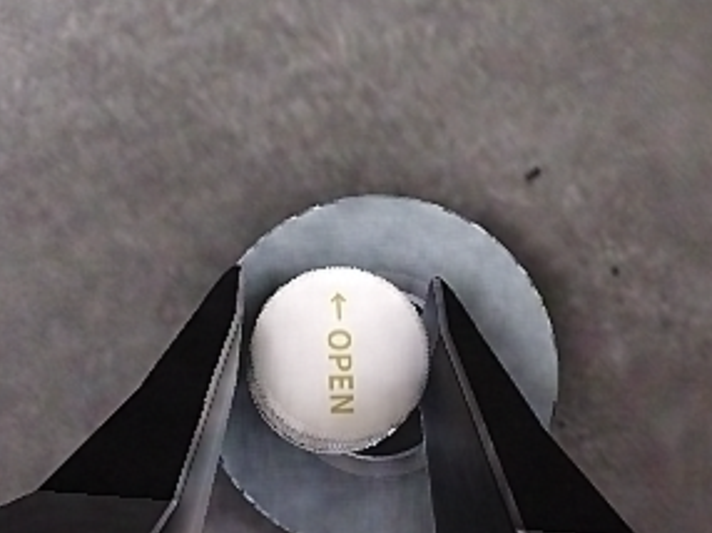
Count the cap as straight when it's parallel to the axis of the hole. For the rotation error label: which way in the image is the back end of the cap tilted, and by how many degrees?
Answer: Right, 5°
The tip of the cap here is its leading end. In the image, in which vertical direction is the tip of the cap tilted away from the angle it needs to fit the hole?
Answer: Down
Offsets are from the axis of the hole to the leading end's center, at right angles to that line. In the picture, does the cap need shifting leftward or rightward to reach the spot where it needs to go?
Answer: It needs shifting rightward.
